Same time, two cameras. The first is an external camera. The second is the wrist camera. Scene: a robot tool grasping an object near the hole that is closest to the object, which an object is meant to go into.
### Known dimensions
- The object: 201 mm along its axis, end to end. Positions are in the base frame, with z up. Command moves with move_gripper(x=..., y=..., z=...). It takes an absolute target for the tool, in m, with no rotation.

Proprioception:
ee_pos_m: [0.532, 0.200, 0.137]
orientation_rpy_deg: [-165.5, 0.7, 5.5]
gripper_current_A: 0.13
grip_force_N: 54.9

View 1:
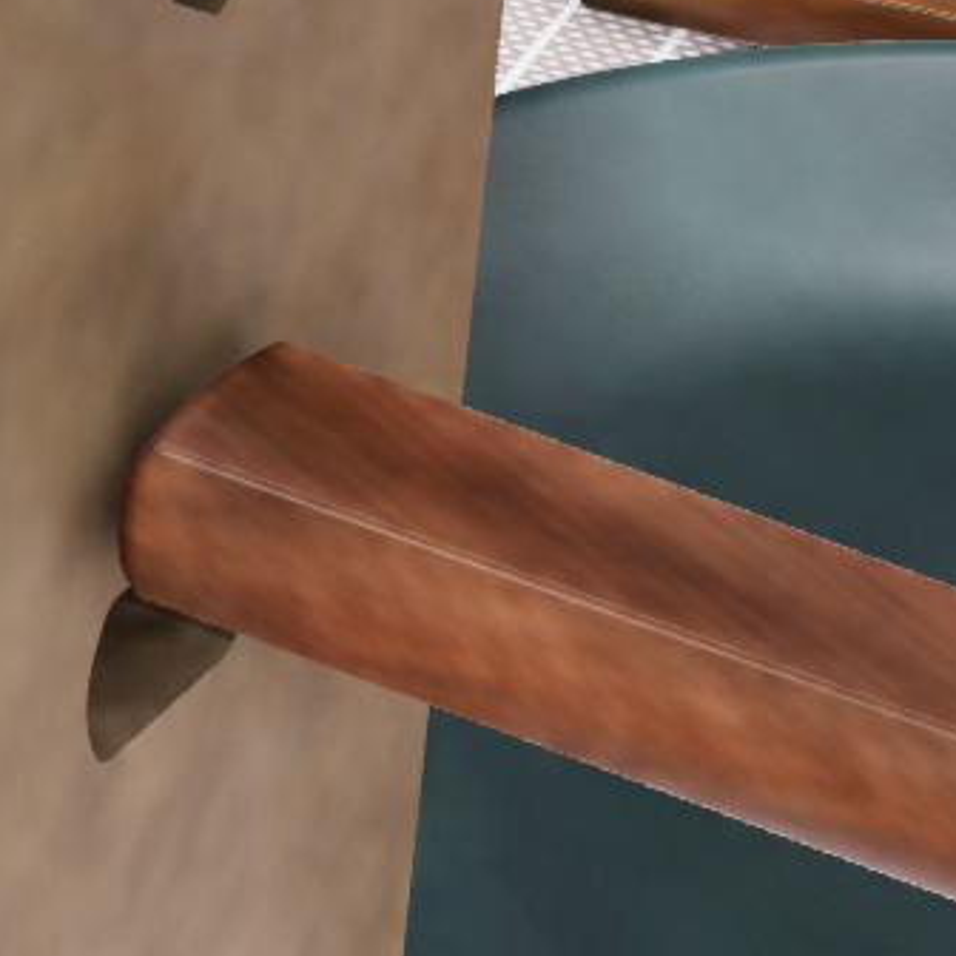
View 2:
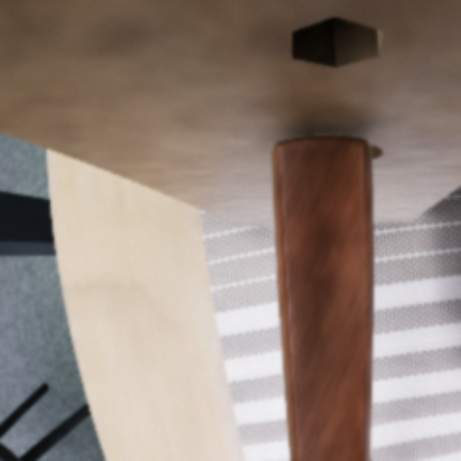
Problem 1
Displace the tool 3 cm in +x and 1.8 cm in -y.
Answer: move_gripper(x=0.562, y=0.182, z=0.137)
